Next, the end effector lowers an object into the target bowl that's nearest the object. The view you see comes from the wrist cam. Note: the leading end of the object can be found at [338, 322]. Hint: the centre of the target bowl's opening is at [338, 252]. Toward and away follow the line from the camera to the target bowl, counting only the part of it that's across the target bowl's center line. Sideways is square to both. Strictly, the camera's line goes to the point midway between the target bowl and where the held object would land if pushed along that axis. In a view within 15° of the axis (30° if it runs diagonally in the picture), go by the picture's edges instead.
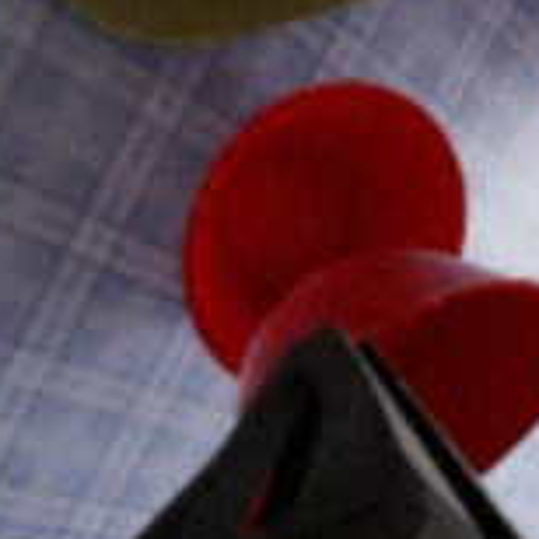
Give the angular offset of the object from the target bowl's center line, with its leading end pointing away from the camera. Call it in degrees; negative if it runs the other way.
-13
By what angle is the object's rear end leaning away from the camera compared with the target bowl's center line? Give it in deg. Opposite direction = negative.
13
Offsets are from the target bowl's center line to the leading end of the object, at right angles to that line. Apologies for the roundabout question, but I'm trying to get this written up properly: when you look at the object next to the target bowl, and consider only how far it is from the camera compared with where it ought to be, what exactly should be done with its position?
Move it farther from the camera
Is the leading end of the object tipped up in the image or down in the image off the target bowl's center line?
up
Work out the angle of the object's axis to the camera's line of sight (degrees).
54
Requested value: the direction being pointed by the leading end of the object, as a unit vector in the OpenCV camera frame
[-0.47, -0.69, 0.55]
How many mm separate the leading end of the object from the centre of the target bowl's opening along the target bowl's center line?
27.2 mm
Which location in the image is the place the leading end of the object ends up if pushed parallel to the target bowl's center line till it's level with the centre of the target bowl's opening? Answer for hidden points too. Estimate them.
[297, 292]
